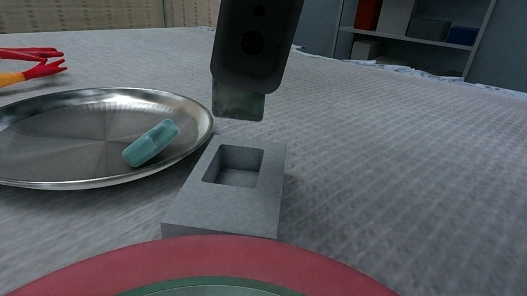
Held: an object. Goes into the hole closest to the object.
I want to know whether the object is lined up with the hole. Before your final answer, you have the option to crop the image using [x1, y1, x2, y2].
[130, 30, 350, 250]
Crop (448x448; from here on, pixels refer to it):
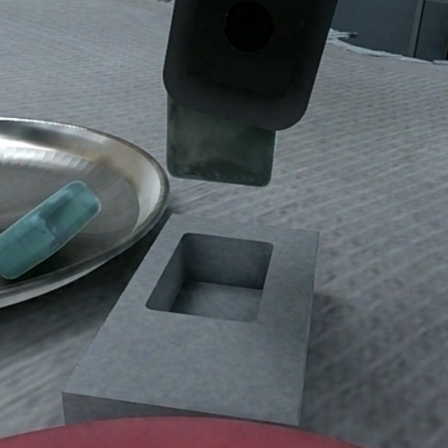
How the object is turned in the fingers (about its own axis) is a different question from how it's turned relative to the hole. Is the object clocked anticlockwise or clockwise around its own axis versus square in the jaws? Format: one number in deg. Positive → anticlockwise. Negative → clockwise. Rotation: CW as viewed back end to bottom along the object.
-1
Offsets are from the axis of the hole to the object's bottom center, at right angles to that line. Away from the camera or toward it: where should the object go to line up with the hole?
Away from it
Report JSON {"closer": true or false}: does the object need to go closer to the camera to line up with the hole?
{"closer": false}
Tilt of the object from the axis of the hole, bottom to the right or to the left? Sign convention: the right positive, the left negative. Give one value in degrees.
-1
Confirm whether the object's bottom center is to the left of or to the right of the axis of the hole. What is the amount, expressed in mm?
Right, 1.4 mm
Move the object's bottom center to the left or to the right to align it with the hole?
Left
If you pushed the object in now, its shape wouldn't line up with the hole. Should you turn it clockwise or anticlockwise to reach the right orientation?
Turn it clockwise.
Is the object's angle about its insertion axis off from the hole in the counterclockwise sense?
Yes.
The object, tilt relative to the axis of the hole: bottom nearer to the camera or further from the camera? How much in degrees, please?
0°
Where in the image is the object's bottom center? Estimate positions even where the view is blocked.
[227, 158]
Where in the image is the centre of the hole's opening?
[215, 272]
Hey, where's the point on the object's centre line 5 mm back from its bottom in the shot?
[228, 134]
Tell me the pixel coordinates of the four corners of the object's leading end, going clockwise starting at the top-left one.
[192, 130], [277, 139], [269, 193], [165, 181]
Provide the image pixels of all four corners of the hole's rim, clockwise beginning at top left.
[184, 231], [274, 243], [254, 323], [142, 308]
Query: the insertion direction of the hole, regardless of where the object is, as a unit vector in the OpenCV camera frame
[-0.08, 0.88, 0.47]
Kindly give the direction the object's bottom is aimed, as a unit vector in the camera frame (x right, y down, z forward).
[-0.09, 0.88, 0.47]
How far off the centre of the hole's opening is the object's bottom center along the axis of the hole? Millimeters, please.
33.7 mm
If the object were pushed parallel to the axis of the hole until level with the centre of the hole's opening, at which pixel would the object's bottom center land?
[220, 301]
